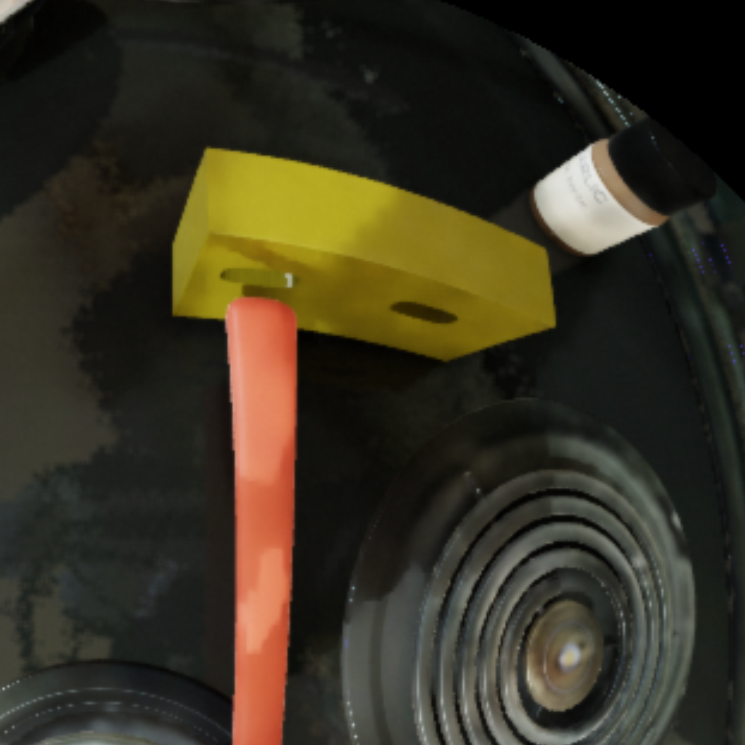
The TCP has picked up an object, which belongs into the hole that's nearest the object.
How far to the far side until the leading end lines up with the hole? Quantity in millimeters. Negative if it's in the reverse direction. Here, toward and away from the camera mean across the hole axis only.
2.4
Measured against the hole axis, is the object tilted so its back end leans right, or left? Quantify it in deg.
Right, 1°
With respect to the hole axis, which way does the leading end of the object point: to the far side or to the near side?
Far side
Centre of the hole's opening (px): (260, 277)
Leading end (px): (260, 300)
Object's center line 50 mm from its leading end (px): (264, 458)
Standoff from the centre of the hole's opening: 9.3 mm
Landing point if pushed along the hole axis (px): (259, 274)
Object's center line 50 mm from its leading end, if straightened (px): (262, 460)
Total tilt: 4°
